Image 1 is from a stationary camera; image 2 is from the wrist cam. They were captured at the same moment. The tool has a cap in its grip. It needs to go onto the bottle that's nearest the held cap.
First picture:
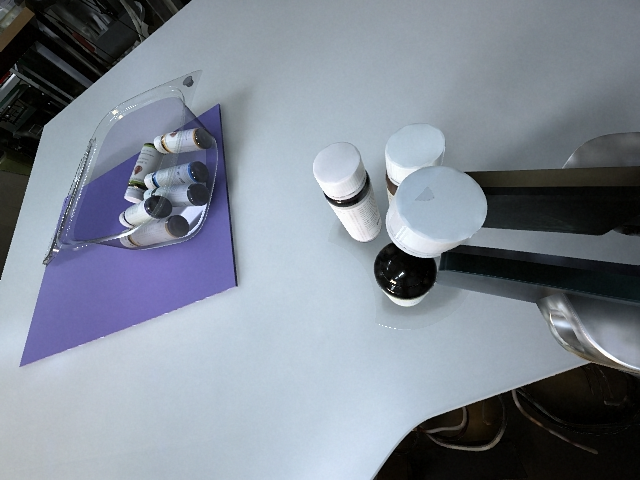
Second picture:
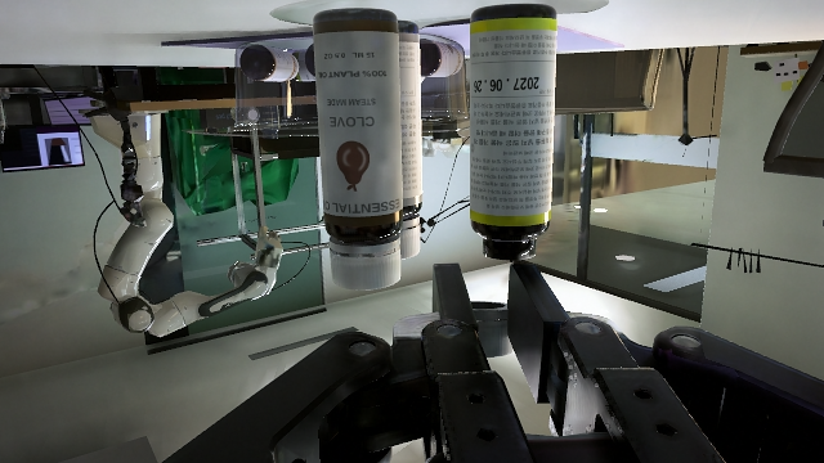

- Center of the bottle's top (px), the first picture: [403, 263]
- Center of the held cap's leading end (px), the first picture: [422, 222]
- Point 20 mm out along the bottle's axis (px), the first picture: [402, 247]
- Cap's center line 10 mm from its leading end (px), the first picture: [434, 208]
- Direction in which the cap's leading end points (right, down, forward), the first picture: [0.12, 0.30, 0.95]
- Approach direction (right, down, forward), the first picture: [0.34, 0.31, 0.89]
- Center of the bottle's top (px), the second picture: [509, 252]
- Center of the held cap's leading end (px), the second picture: [478, 305]
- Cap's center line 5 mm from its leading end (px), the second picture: [478, 321]
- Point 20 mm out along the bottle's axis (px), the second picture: [508, 314]
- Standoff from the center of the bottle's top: 14.9 mm
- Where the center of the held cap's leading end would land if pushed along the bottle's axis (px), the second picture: [478, 257]
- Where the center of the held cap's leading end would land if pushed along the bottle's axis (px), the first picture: [419, 238]
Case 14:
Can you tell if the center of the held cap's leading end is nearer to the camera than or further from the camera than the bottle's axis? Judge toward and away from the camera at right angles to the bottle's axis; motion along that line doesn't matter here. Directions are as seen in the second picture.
Nearer
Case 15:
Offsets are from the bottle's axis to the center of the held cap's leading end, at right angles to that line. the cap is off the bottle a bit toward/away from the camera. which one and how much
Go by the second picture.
toward, 5.7 mm
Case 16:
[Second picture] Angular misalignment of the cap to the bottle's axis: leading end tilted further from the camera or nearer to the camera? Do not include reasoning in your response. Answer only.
Further
